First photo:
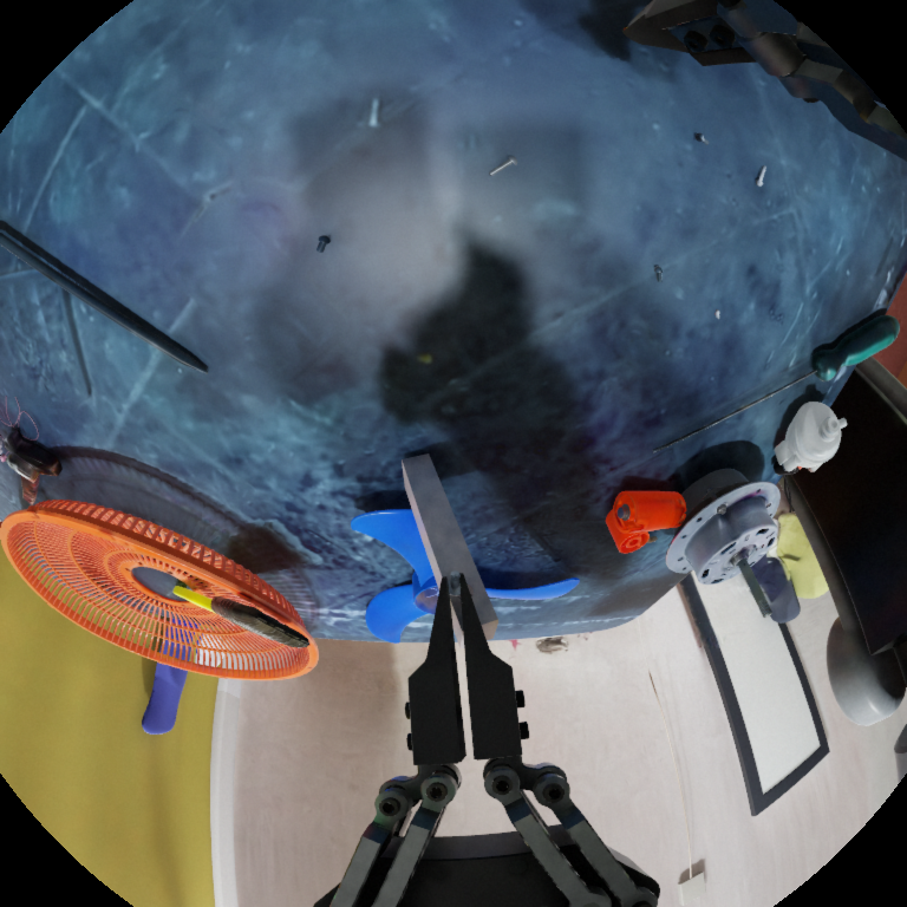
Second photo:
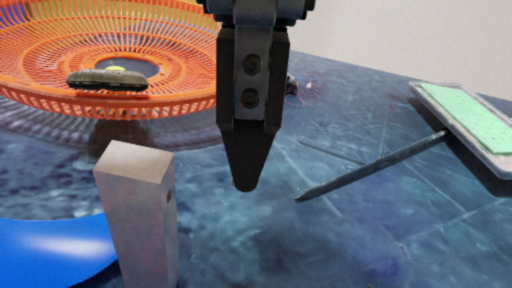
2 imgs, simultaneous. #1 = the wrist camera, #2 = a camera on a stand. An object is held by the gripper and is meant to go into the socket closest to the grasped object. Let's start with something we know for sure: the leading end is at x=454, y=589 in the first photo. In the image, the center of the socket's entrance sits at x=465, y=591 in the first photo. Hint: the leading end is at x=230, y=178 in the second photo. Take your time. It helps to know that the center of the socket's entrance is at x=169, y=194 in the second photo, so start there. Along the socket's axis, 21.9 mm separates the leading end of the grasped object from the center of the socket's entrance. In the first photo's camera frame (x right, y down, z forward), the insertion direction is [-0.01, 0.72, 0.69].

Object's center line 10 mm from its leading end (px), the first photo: x=455, y=575
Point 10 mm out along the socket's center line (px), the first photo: x=466, y=580
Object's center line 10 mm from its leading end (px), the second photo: x=256, y=184
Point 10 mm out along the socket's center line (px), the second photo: x=194, y=199
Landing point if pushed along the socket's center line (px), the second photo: x=175, y=167
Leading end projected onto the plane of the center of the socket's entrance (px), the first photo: x=454, y=613
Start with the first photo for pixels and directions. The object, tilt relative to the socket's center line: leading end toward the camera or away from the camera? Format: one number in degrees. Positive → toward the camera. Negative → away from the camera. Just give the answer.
2
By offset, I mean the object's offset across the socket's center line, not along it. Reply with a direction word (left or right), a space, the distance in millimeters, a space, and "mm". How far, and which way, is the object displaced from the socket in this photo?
left 4 mm
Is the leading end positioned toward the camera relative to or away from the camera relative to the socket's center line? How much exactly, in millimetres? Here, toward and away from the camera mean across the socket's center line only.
Toward, 10 mm
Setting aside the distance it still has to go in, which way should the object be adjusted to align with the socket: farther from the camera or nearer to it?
Farther
